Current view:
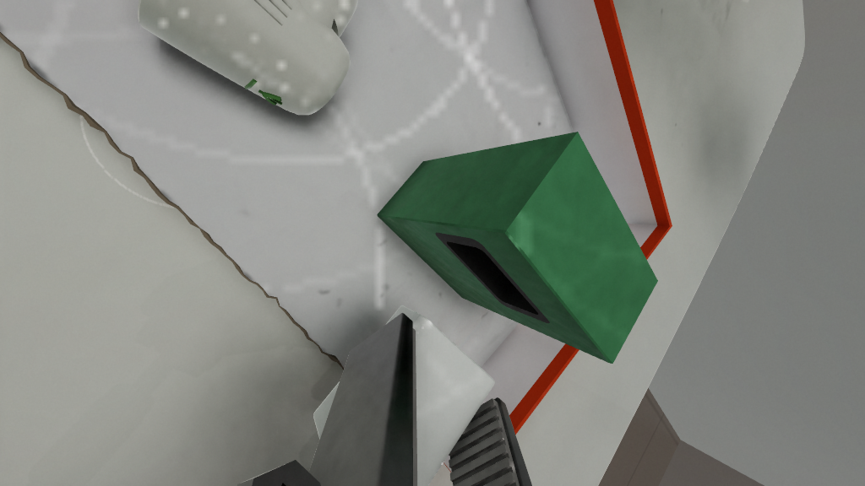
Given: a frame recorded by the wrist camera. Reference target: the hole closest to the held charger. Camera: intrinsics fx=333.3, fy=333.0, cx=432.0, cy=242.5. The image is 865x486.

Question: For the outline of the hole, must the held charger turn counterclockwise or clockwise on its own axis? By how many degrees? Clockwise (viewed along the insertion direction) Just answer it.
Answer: clockwise, 6 degrees
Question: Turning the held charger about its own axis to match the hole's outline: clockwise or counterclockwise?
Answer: clockwise
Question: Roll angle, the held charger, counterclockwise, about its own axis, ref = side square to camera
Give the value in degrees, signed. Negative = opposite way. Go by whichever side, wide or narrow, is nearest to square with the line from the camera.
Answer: -34
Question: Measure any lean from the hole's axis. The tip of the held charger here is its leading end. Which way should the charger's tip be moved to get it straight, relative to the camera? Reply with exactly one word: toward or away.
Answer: toward
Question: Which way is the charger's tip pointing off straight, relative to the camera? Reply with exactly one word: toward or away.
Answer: away
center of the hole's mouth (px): (492, 278)
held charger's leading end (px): (448, 342)
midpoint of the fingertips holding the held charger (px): (432, 383)
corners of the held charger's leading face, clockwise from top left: (399, 302), (425, 315), (499, 383), (466, 362)
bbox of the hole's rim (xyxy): [443, 240, 541, 316]
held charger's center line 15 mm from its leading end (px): (423, 376)
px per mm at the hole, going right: 2.6
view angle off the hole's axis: 74 degrees
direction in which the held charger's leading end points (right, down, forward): [0.61, -0.74, 0.29]
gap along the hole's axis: 30 mm
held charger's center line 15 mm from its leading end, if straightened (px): (424, 376)
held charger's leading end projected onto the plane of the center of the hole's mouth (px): (492, 279)
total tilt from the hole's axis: 3 degrees
